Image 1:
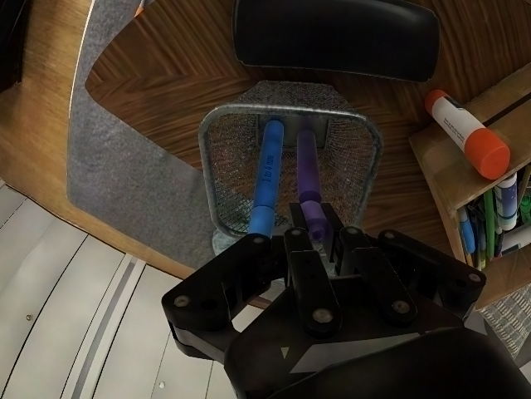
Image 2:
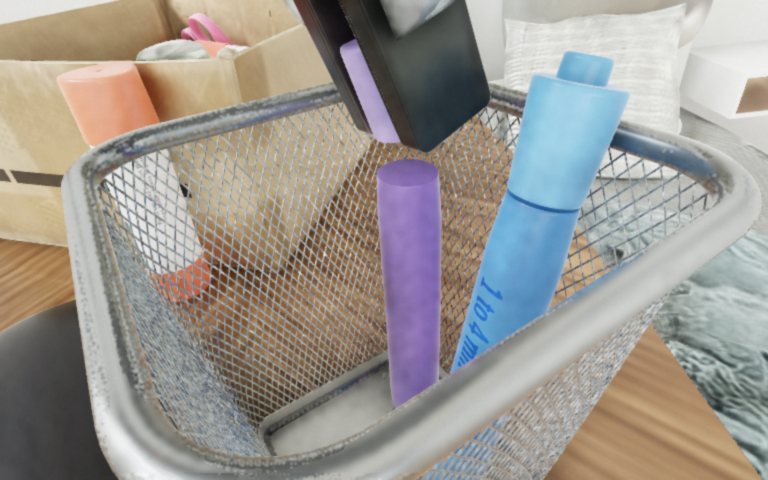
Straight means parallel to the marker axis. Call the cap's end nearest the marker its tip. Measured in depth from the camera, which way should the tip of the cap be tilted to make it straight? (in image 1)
Toward the camera
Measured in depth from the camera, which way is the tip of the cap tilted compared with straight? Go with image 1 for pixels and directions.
Away from the camera
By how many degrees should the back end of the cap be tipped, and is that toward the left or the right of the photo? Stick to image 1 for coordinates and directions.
9°, toward the left.
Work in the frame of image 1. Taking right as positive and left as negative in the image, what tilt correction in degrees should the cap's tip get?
9°
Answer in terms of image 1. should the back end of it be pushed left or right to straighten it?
left
